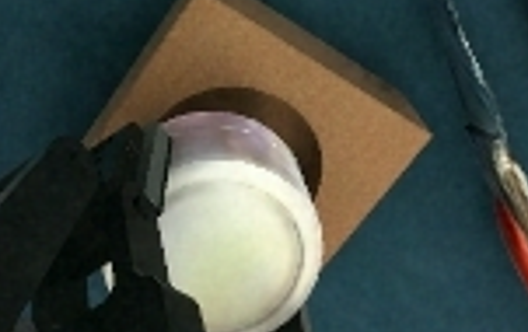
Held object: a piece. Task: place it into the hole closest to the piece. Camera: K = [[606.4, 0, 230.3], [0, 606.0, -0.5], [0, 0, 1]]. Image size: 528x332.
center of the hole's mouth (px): [231, 170]
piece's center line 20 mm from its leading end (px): [212, 235]
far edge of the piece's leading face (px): [210, 277]
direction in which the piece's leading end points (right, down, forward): [-0.09, -0.23, 0.97]
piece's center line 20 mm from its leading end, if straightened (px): [207, 238]
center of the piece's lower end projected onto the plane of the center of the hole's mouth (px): [208, 178]

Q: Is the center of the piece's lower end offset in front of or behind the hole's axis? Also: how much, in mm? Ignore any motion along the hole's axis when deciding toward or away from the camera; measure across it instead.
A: 3 mm behind

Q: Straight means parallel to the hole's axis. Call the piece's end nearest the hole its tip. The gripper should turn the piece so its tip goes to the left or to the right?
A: So the tip goes to the right.

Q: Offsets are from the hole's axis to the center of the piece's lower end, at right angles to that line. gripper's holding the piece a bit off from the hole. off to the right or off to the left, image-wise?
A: to the left

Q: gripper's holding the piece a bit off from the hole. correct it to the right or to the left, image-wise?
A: to the right

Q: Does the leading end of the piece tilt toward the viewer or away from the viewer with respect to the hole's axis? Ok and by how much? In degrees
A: 2 deg away
